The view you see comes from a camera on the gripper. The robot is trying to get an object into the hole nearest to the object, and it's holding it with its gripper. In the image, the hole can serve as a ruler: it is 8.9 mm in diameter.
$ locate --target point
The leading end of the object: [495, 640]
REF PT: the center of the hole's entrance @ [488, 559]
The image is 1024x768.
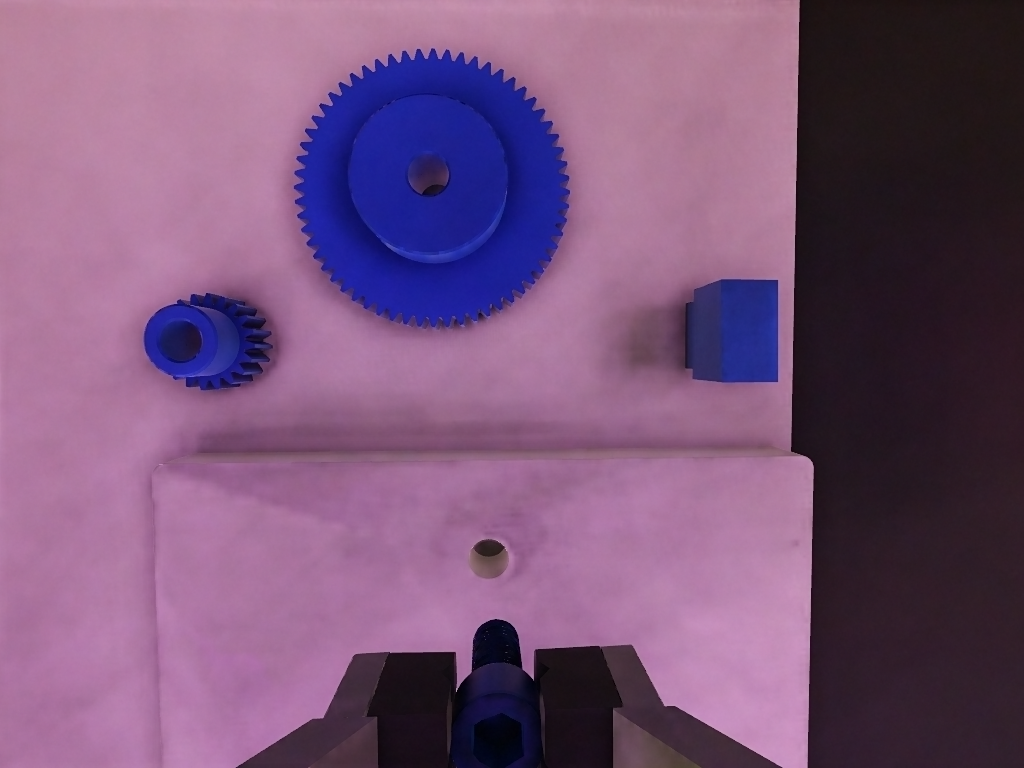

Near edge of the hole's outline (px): [488, 539]
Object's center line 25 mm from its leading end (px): [496, 730]
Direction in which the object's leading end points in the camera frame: [-0.03, -0.01, 1.00]
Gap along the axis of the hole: 27.4 mm
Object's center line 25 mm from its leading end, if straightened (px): [497, 736]
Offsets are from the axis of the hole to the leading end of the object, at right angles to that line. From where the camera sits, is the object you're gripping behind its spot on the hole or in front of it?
Behind
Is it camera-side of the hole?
No.
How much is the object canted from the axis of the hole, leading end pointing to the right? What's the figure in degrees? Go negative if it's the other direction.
0
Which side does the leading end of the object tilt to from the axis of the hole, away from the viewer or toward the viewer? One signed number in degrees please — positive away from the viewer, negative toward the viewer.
2
